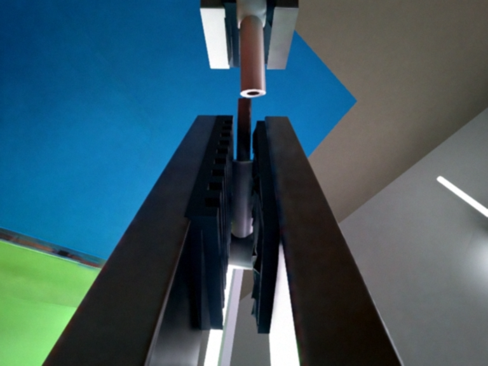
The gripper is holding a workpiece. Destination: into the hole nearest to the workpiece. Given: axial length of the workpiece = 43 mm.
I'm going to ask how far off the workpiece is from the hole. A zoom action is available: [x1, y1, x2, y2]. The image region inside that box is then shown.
[140, 30, 340, 230]
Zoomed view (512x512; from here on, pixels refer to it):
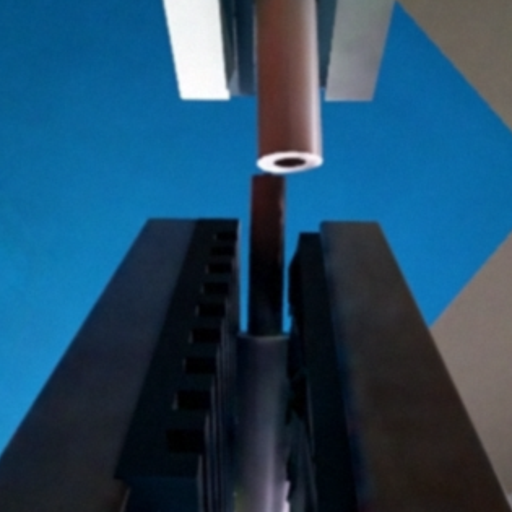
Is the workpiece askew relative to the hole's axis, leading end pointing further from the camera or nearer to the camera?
Nearer
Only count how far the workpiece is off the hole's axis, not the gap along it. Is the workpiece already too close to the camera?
Yes
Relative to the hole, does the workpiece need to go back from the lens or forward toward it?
Back from the lens, 6.1 mm.
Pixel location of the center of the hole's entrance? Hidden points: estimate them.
(289, 161)
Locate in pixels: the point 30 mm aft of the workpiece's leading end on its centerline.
(261, 485)
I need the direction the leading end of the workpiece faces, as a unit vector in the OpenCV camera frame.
[0.02, -0.98, -0.21]
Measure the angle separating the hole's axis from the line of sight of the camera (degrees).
71°
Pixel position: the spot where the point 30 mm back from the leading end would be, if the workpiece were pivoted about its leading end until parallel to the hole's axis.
(262, 503)
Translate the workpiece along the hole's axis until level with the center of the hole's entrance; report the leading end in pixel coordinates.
(269, 138)
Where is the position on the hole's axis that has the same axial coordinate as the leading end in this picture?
(289, 193)
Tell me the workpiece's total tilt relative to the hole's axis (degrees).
13°
